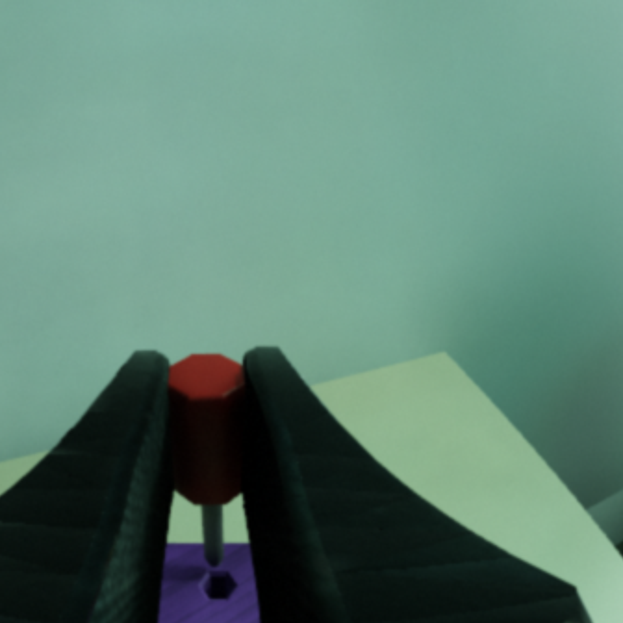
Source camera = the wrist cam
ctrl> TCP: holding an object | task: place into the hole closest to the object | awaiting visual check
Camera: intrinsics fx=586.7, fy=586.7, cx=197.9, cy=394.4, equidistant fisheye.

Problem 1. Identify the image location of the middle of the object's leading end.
(214, 563)

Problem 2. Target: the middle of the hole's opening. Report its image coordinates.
(217, 585)

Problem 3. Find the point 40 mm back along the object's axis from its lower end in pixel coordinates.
(207, 413)

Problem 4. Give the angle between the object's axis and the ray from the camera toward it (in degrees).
38°

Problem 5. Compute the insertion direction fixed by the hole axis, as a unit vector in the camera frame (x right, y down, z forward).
[0.05, 0.75, 0.66]

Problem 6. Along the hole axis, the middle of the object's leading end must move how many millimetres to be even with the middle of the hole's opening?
1.9 mm

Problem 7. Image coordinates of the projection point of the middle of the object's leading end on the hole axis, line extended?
(217, 580)

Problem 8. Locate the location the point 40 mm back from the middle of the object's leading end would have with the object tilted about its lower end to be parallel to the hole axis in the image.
(206, 429)

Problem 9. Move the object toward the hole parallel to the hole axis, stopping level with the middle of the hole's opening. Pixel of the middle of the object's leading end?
(214, 568)

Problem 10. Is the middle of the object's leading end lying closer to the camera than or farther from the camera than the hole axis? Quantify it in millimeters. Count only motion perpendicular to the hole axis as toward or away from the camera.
Farther, 4.2 mm

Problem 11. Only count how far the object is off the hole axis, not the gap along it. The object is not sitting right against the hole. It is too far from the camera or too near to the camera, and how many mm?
Too far from the camera, by 4.2 mm.

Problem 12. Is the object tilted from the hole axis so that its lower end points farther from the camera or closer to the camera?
Closer

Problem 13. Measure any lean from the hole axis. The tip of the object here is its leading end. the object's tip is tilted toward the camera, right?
yes
